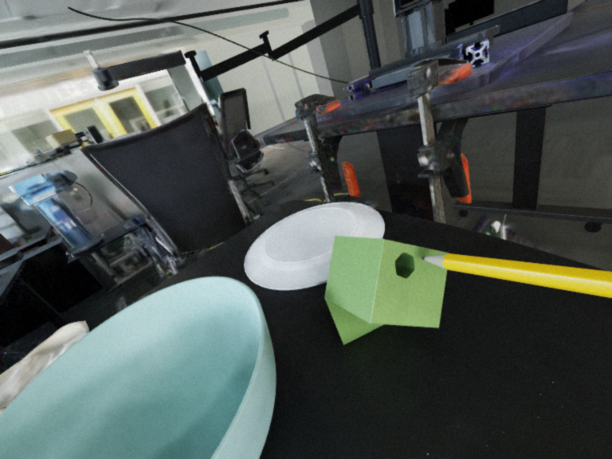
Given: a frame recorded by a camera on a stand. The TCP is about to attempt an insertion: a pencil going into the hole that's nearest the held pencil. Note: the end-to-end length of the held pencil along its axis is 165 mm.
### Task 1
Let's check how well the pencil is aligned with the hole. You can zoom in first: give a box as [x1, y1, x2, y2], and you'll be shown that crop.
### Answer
[380, 180, 500, 300]
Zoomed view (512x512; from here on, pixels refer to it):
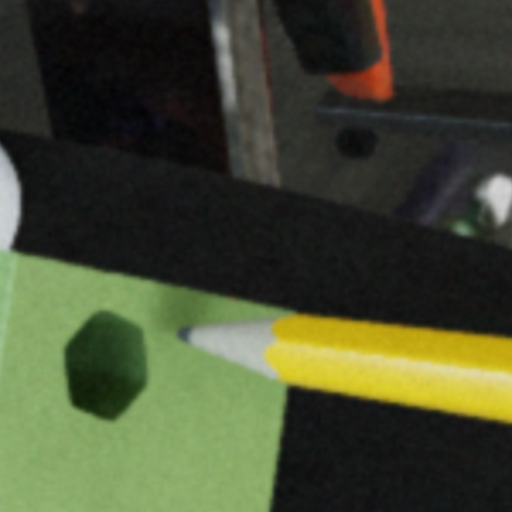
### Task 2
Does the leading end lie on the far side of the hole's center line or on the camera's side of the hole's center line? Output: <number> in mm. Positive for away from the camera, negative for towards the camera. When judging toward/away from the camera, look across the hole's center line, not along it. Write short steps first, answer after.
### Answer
Leading end at (179, 333), hole at (106, 365)
Gap along the axis ≈ 4.3 mm
Pushed straight in, it lands at (152, 329)
Its miss has a component of 40.5 px away from the camera
Scale that way ≈ 6.33 px/mm
Offset = 40.5 / 6.33 = 6.4 mm
Final answer: 6.4
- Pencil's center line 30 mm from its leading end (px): (439, 370)
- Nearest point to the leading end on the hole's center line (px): (133, 370)
